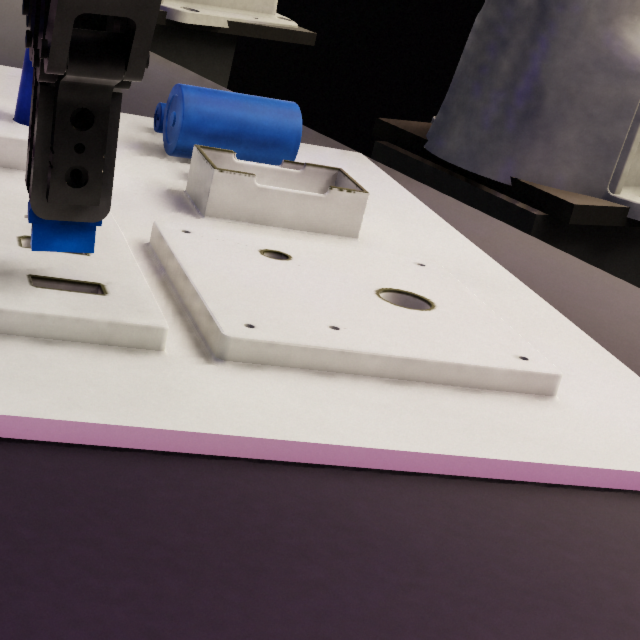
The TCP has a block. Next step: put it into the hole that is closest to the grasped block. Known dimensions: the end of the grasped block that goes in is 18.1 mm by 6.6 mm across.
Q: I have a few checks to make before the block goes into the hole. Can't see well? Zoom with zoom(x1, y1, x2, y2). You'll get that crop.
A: zoom(0, 180, 150, 330)
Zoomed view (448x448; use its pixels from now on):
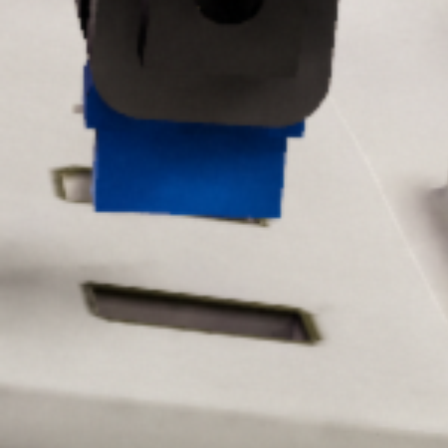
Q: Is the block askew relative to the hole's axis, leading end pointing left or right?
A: Right
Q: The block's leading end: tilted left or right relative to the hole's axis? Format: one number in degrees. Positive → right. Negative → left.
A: 5
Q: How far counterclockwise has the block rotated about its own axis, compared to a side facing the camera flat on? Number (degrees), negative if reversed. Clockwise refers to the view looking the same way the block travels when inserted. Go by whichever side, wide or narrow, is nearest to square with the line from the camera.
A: 8
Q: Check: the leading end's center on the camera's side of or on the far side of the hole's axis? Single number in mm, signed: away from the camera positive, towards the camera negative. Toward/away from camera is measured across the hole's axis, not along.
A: 2.6
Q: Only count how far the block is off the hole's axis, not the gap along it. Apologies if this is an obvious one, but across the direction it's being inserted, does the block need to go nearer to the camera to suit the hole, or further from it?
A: nearer
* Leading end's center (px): (185, 205)
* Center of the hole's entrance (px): (201, 313)
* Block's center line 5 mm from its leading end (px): (189, 155)
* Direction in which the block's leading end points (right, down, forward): [-0.14, 0.93, 0.34]
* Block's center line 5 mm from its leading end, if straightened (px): (194, 156)
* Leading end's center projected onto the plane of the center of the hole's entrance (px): (168, 299)
